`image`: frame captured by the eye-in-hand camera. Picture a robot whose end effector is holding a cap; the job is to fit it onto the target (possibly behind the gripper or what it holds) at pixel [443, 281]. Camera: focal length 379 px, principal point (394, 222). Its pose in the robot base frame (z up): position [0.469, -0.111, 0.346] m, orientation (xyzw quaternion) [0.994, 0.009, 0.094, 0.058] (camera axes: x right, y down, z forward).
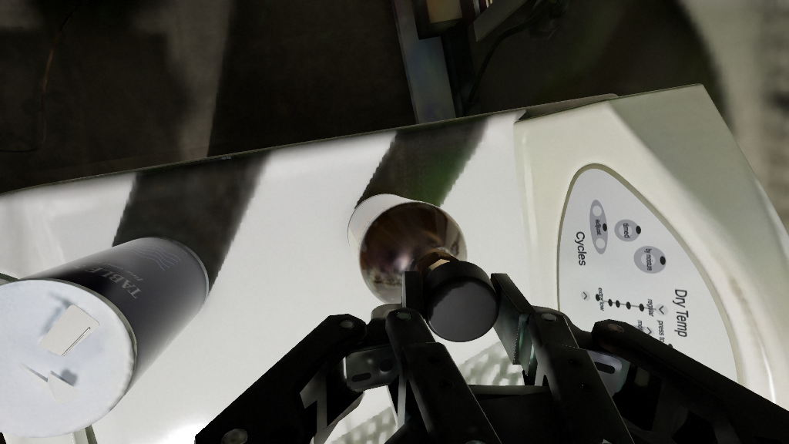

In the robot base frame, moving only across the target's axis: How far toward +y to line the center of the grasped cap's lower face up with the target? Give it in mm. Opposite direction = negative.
-0.1
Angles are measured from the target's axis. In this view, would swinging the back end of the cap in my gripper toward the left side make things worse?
Yes
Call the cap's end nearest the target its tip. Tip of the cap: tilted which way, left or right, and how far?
10° to the right
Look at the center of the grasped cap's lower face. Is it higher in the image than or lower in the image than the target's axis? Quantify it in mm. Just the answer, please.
0.1 mm higher
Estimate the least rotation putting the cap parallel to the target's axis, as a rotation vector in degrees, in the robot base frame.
[-13, 10, 0]
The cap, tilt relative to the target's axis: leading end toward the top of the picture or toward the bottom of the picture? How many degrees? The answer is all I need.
12° up
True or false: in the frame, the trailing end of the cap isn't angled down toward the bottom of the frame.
False
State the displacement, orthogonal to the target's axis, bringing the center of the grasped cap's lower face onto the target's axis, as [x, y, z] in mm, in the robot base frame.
[0.1, -0.1, 0.0]
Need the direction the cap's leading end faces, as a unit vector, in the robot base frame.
[0.18, 0.22, -0.96]
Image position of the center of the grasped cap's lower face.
(456, 292)
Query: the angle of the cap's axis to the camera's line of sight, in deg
31
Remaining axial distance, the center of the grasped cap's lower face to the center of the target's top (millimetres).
17.9 mm
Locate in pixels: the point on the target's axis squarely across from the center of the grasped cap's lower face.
(456, 293)
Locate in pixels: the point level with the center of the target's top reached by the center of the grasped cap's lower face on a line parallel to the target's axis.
(443, 281)
